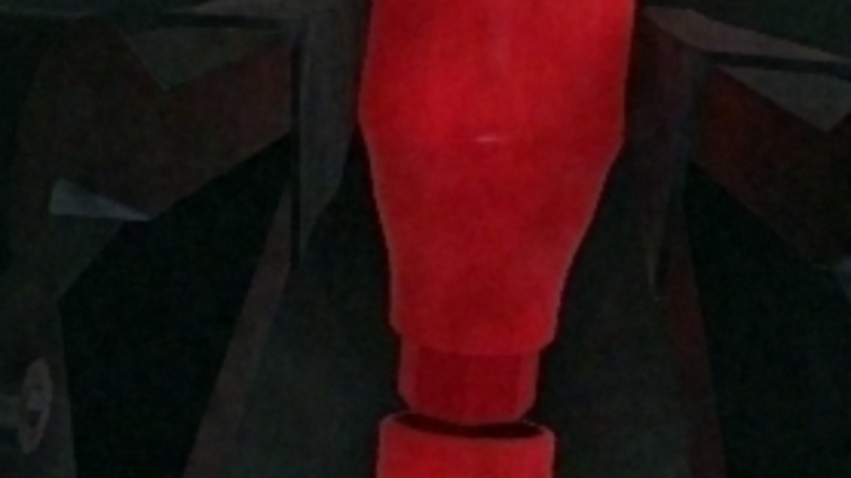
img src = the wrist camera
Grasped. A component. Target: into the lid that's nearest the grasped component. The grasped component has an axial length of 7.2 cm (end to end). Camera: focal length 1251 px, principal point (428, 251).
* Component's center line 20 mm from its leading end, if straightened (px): (479, 227)
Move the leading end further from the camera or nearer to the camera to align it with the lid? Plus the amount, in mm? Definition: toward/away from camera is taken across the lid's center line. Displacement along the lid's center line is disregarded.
Unclear from this view: somewhere between 8.0 mm nearer and 2.0 mm further. I'd look again from closer, or from another side.
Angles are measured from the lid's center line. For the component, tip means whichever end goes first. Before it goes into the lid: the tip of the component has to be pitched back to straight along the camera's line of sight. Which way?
Toward the lens
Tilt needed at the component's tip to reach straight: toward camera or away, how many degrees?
Toward, 15°
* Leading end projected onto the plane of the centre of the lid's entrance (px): (463, 424)
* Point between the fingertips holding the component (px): (495, 55)
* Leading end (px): (465, 397)
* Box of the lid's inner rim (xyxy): [395, 412, 541, 438]
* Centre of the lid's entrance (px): (468, 424)
